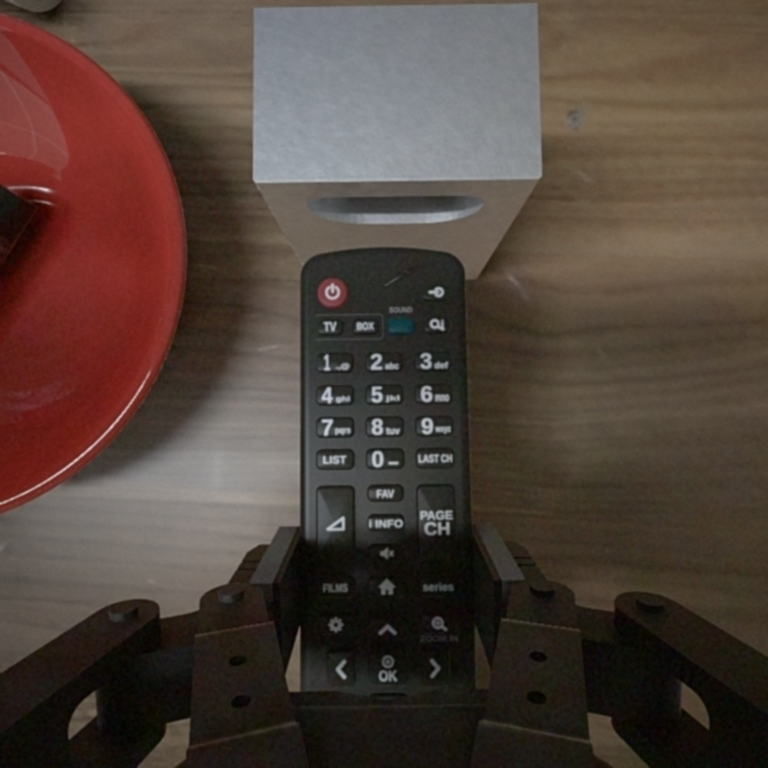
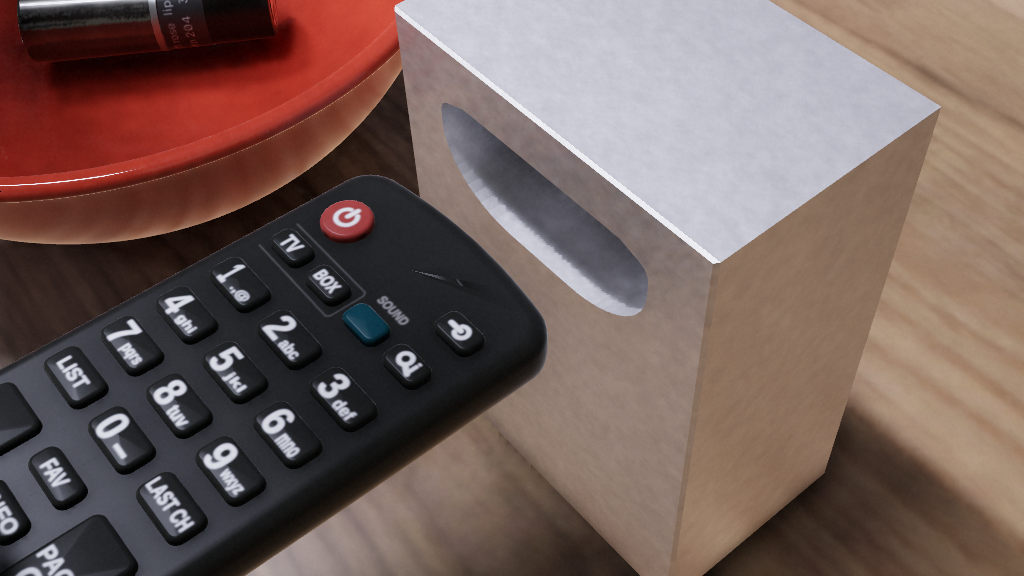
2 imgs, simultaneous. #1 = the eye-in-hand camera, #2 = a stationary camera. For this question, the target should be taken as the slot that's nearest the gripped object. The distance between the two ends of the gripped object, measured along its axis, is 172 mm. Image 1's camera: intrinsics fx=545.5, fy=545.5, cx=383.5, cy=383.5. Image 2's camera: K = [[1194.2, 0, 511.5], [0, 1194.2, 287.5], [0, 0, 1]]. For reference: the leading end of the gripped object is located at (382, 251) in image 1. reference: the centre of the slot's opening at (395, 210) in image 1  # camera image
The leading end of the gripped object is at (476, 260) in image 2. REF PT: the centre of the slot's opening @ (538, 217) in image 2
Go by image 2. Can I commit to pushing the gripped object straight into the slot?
Not yet. Move the gripped object 6.7 mm toward the camera. Then guide it straight in.
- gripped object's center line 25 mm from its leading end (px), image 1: (383, 340)
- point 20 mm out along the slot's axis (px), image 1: (395, 284)
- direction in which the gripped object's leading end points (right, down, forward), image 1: [-0.01, -1.00, 0.05]
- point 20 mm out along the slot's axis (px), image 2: (430, 285)
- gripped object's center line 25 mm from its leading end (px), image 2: (339, 349)
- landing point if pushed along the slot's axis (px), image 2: (524, 230)
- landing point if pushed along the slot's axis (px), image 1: (382, 218)
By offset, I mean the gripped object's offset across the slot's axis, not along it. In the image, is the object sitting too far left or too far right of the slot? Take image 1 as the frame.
Left
